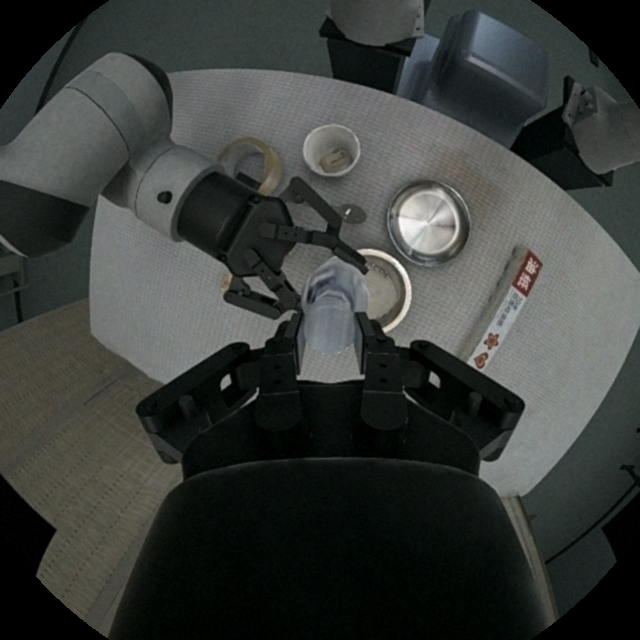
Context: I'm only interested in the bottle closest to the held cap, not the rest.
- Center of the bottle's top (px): [330, 312]
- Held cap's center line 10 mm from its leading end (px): [329, 327]
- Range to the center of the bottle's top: 17.6 cm
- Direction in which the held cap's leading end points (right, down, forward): [0.02, -0.36, 0.93]
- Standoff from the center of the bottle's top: 11 mm
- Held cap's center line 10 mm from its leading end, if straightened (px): [327, 326]
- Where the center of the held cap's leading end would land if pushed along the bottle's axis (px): [330, 316]
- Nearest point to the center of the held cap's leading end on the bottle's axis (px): [329, 317]
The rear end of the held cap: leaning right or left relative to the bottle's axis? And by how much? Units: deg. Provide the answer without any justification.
Right, 7°
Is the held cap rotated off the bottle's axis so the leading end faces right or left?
Left
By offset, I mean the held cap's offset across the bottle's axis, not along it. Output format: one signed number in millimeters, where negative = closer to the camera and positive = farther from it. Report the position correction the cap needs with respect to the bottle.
-2
